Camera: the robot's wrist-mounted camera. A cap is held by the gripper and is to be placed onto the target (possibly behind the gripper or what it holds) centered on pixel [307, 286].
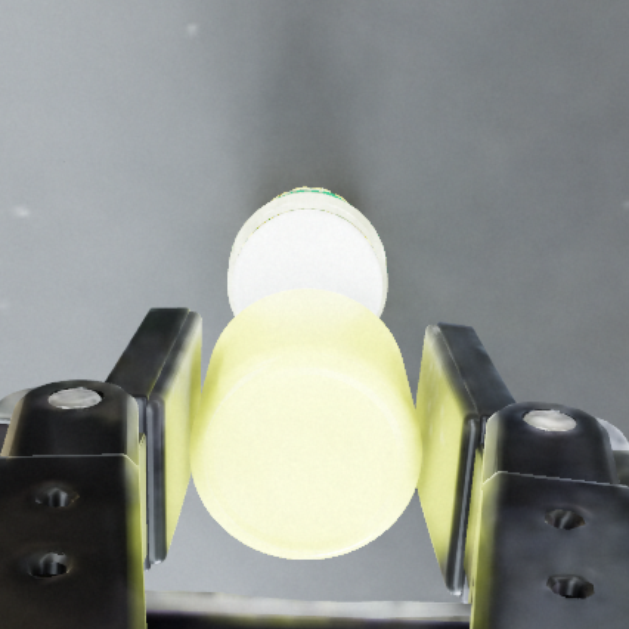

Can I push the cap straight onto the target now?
Not yet. Swing the cap's rear end 8° toward the top of the picture, pivoting on its leading end. Shift the cap 14.1 mm toward the top of the picture. Then guide it straight on.

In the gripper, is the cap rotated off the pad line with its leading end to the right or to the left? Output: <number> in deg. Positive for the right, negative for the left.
-1

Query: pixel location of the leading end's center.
(306, 383)

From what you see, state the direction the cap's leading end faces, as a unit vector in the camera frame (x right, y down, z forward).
[-0.01, -0.33, 0.95]

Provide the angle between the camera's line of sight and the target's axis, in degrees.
6

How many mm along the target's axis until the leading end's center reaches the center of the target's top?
Unclear from nearly end-on: about 2 to 20 mm. A look from the side would help.

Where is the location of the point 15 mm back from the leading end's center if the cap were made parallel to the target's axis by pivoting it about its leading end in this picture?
(305, 404)

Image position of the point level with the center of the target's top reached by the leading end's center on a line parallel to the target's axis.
(306, 371)
